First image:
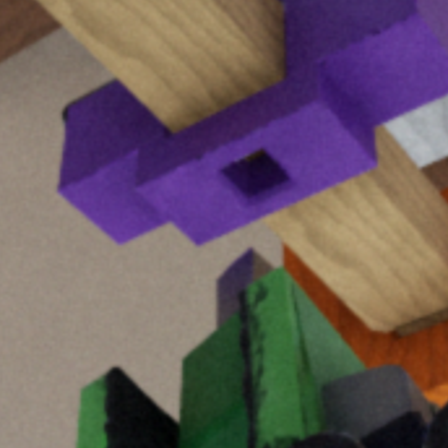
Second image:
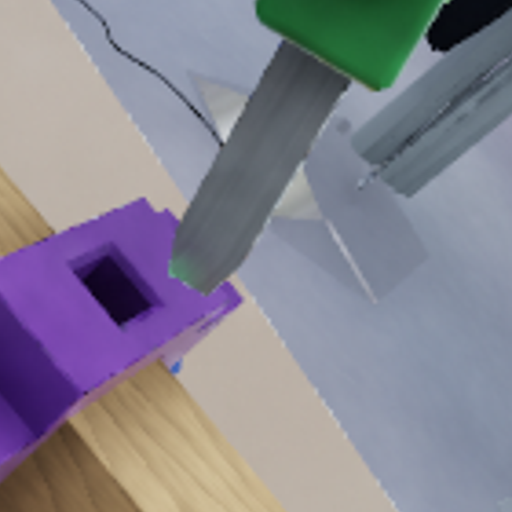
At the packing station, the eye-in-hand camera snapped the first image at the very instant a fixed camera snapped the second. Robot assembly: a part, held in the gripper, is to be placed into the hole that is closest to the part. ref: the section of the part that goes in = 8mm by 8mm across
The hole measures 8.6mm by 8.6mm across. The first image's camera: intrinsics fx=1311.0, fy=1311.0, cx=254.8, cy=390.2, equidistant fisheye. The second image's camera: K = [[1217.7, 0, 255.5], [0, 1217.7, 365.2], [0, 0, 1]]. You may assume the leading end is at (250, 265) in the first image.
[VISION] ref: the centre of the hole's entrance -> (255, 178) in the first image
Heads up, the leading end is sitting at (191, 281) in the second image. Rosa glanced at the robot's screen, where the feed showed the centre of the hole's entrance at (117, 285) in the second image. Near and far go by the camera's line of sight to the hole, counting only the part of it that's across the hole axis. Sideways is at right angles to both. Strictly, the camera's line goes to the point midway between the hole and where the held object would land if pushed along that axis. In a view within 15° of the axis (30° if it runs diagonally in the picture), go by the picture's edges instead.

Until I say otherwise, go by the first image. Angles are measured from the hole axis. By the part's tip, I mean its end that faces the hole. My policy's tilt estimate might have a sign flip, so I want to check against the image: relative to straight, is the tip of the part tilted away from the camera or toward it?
The tip is tilted away from the camera.

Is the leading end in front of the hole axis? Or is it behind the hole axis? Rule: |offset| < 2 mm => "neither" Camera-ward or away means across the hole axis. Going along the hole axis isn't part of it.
Behind

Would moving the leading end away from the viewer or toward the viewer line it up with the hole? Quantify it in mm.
Toward, 8.3 mm

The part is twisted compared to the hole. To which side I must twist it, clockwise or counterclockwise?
Clockwise

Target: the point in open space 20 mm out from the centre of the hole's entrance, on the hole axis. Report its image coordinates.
(255, 272)

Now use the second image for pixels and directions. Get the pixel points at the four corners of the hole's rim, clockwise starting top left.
(70, 265), (112, 245), (161, 303), (122, 326)

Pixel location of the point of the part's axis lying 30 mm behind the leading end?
(331, 38)

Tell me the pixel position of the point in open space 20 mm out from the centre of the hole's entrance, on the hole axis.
(221, 179)

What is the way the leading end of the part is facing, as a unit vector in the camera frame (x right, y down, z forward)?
[-0.50, 0.81, 0.31]

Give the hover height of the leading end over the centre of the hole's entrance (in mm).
11.7 mm

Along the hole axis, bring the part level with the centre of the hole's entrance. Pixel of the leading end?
(129, 340)

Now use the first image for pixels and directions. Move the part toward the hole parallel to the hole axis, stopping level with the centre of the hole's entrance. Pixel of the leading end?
(250, 212)
